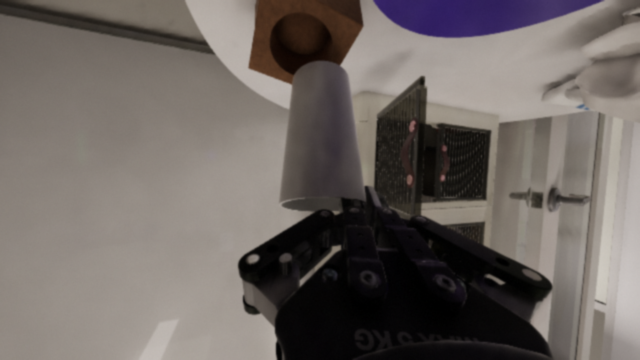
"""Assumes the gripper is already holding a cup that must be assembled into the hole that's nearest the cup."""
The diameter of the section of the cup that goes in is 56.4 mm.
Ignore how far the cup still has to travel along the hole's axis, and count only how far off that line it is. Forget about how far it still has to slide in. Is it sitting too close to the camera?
No
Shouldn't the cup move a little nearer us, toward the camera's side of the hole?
Yes
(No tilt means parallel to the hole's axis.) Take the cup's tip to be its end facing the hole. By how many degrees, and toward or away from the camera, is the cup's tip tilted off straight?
8 degrees, toward the camera.
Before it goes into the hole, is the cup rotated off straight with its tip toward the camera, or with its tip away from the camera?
It's rotated with its tip toward the camera.
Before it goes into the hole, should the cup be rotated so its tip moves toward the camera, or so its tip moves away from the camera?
It should be rotated so its tip moves away from the camera.
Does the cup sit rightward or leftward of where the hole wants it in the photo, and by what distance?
Rightward, 18.7 mm
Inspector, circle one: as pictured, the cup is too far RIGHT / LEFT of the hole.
Right
